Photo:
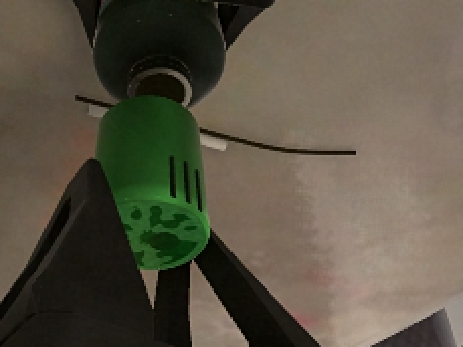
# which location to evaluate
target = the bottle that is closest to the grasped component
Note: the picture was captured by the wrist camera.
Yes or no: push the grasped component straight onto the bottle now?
No. Move the grasped component 4.5 mm to the right and 1.9 mm further from the camera. Then slide it straight on.
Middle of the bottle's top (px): (160, 94)
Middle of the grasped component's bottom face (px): (148, 136)
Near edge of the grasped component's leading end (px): (147, 94)
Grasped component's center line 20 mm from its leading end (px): (148, 176)
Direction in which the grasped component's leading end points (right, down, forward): [0.05, -0.76, 0.65]
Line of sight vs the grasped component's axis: 40.9 deg
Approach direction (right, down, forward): [0.05, -0.76, 0.65]
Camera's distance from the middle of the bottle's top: 18.8 cm
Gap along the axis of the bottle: 27.6 mm
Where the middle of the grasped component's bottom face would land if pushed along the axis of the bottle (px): (149, 91)
